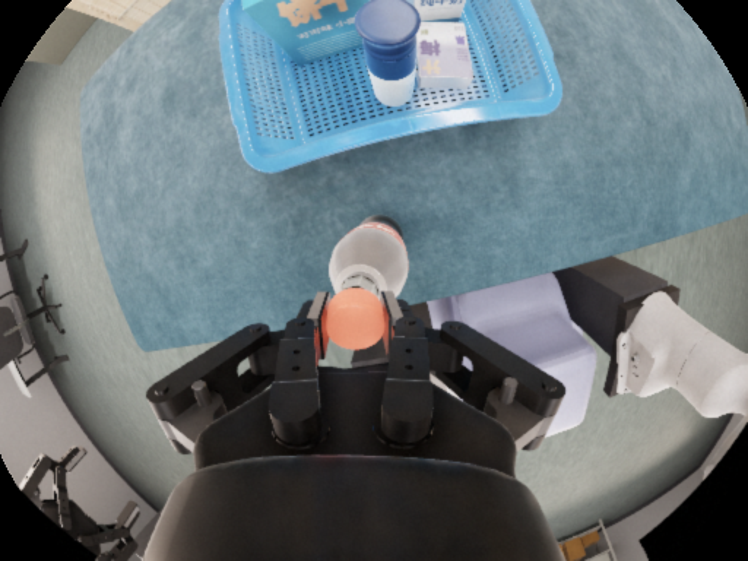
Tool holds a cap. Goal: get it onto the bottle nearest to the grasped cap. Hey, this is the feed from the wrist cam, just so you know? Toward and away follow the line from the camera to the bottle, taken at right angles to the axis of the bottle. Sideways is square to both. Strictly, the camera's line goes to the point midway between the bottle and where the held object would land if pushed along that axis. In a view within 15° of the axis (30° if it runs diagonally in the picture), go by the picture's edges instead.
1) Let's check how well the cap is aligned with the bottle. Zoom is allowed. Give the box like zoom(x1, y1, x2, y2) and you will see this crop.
zoom(280, 230, 430, 380)
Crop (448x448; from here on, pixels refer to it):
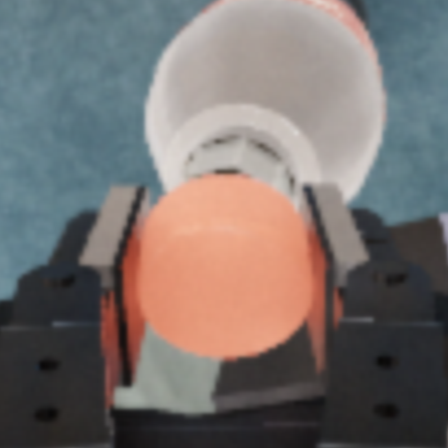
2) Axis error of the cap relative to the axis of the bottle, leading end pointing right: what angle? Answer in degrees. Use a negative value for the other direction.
-12
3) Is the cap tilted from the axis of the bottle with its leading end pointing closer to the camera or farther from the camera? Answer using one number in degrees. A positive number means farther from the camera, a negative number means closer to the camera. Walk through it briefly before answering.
Leading end at (224,239)
10 mm back along its center line: (225,273)
If it were straight, that would be at (215,263)
The difference has a component of 7.0 px farther from the camera
At about 5.17 px/mm, that's 7.0 / 5.17 = 1.4 mm
Its tail end leans asin(1.4 / 10) = 8° that way, so its leading end points closer to the camera
Answer: -8
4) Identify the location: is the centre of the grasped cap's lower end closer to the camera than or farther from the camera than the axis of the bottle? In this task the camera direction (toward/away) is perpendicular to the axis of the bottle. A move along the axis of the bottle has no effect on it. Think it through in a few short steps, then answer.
Leading end at (224,239), bottle at (226,219)
Gap along the axis ≈ 5.3 mm
Pushed straight on, it lands at (228,228)
Its miss has a component of 7.4 px farther from the camera
Scale that way ≈ 4.87 px/mm
Offset = 7.4 / 4.87 = 1.5 mm
Answer: farther
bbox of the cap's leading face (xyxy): [143, 171, 305, 301]
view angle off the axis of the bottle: 24°
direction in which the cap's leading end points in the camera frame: [-0.07, -0.50, 0.86]
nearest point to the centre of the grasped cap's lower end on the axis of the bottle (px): (221,230)
